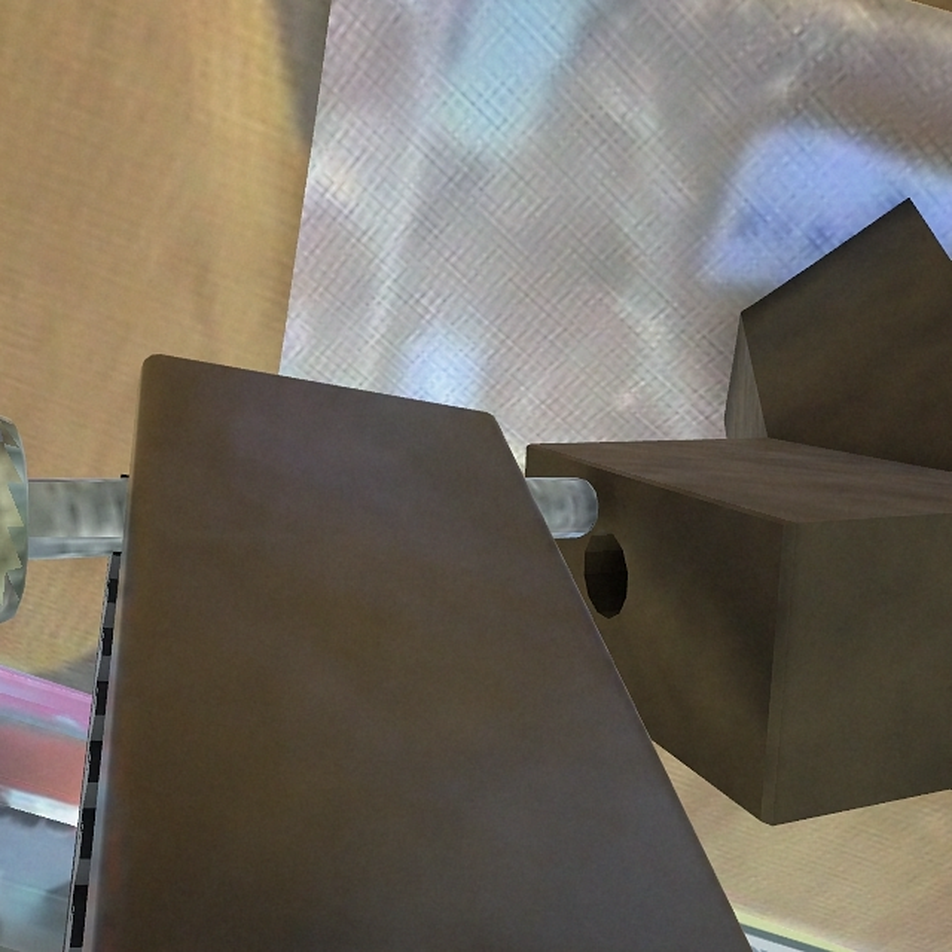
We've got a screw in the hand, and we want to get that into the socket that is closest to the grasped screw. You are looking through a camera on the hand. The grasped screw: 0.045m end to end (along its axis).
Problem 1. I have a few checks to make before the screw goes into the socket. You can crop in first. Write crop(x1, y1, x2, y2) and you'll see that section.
crop(440, 340, 760, 660)
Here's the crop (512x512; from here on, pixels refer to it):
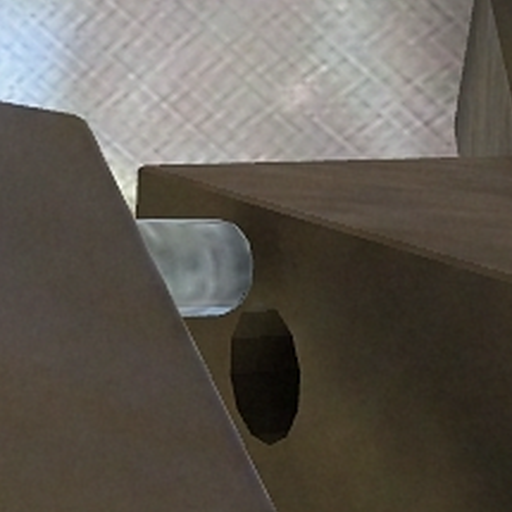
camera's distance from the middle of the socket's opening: 8.1 cm
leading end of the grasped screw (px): (228, 266)
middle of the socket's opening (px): (263, 373)
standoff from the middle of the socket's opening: 2 mm
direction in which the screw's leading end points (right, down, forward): [0.85, 0.00, 0.53]
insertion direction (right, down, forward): [0.93, -0.04, 0.37]

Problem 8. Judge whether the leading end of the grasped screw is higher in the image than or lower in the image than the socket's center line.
higher

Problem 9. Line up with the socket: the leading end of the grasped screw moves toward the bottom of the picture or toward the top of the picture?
down

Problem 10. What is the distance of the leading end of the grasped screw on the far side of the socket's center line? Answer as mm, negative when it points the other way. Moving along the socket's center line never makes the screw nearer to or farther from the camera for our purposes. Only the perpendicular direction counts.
-1
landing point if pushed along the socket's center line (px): (260, 264)

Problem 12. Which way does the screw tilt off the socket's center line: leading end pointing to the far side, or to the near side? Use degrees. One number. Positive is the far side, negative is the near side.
+10

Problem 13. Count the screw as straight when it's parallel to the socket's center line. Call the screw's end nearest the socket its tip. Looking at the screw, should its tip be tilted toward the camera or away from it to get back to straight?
toward
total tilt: 10°
